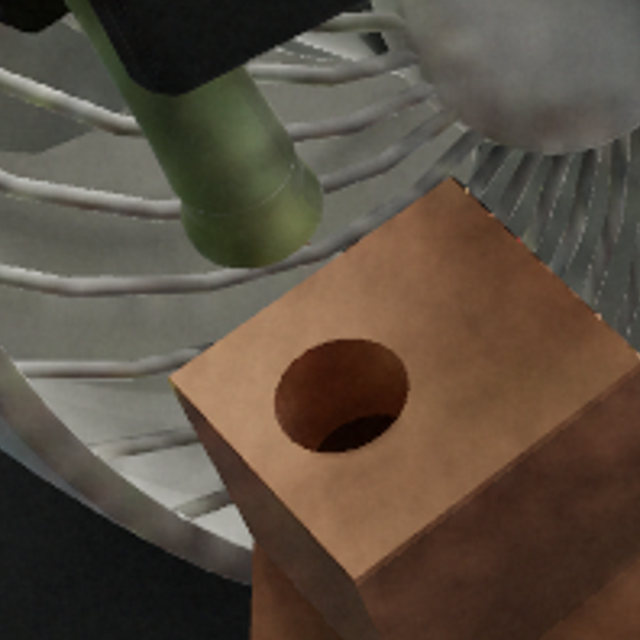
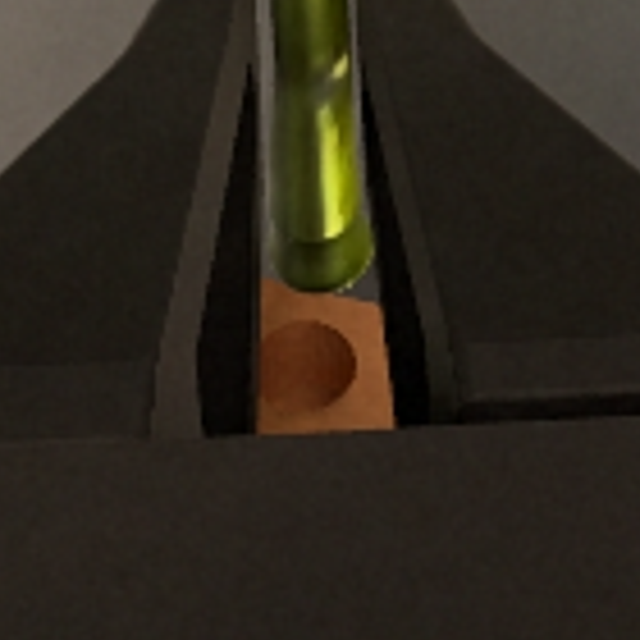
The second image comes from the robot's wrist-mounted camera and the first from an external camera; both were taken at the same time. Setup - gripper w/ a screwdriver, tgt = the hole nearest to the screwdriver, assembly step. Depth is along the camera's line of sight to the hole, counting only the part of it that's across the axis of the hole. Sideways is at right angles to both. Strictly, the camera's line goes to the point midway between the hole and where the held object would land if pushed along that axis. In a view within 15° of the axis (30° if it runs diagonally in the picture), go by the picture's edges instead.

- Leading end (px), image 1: (263, 221)
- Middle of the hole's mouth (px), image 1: (342, 395)
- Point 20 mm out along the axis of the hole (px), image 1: (285, 261)
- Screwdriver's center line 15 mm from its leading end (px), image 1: (204, 110)
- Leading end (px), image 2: (320, 259)
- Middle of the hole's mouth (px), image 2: (302, 365)
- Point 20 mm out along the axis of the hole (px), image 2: (293, 258)
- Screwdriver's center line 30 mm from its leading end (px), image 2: (302, 44)
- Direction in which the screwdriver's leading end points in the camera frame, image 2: [0.06, 0.73, 0.68]
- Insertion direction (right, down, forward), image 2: [0.05, 0.68, 0.73]
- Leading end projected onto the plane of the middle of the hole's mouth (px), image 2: (329, 376)
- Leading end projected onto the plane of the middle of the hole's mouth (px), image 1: (325, 368)
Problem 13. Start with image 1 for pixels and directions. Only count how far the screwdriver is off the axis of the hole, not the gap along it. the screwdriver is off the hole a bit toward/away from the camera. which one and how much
away, 3.2 mm
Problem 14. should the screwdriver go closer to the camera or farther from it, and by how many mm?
closer to the camera, 3.2 mm
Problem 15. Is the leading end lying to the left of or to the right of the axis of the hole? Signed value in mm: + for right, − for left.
-0.4
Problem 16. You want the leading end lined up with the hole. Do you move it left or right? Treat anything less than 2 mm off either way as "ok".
ok
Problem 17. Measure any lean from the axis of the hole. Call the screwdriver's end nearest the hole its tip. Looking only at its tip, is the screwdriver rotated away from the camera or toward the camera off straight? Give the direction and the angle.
Away from the camera, 3°
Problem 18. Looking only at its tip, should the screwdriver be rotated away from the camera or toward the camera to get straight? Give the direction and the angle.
Toward the camera, 3°
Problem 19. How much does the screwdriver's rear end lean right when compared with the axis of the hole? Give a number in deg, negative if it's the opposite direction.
-3
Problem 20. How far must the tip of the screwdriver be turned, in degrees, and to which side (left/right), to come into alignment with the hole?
3 degrees, left
